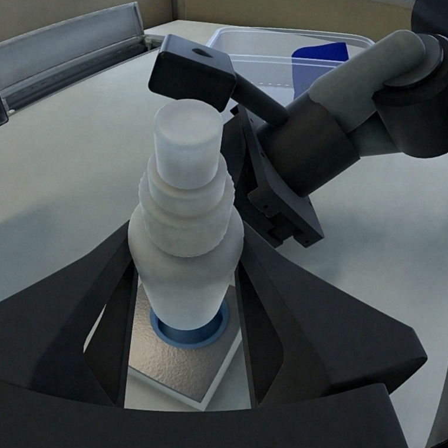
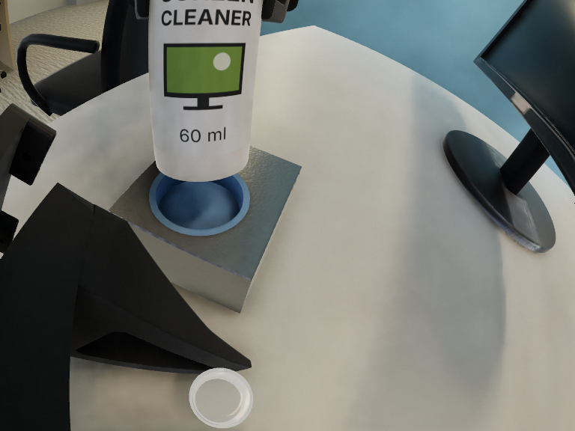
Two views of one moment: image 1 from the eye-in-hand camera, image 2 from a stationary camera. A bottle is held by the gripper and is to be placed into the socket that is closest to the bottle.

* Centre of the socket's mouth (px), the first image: [188, 313]
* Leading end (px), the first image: [185, 297]
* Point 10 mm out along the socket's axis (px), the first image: [187, 305]
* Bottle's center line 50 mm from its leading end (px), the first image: [185, 263]
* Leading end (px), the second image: [202, 158]
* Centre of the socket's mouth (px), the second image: [199, 193]
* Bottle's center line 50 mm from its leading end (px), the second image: [204, 23]
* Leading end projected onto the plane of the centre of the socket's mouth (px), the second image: [199, 193]
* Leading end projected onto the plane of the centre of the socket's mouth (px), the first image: [188, 313]
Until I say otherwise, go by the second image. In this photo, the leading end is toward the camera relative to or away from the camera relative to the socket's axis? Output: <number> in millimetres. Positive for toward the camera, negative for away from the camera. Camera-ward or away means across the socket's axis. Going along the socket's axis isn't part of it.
0.0
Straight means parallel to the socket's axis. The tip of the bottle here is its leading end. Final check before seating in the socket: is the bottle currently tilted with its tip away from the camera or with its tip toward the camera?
It is tilted with its tip 13° toward the camera.
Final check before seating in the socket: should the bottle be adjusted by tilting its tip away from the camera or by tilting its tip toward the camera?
It should be adjusted by tilting its tip 13° away from the camera.
